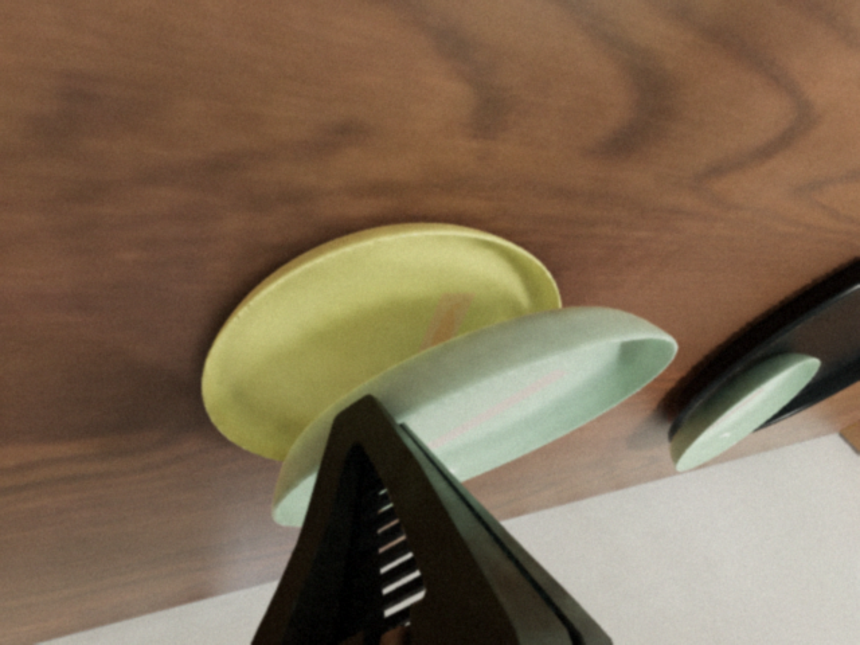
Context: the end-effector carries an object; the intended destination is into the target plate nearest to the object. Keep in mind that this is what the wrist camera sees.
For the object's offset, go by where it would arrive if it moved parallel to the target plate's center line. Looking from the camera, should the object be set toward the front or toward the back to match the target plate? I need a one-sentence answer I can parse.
It should be set toward the back.
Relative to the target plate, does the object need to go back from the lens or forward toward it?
Back from the lens, 2.9 mm.
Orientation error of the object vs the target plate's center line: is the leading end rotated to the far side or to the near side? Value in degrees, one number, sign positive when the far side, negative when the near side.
-11
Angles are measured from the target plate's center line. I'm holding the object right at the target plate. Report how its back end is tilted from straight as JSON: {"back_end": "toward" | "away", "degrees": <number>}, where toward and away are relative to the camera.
{"back_end": "away", "degrees": 11}
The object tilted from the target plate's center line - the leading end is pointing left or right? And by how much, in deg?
left, 1°
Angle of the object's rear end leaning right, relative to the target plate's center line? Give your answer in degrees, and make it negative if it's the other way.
1
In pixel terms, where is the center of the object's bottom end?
(463, 403)
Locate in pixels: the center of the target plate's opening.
(399, 377)
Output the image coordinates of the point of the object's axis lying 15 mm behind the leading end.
(475, 431)
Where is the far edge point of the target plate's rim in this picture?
(430, 442)
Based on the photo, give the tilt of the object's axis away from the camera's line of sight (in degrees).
75°
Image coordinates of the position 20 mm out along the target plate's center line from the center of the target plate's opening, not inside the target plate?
(410, 409)
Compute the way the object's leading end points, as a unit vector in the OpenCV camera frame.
[-0.36, -0.82, 0.45]
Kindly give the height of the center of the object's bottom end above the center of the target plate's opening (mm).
28.7 mm
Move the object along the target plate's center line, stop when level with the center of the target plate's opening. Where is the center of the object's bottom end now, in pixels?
(444, 357)
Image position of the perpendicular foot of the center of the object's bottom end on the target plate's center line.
(415, 424)
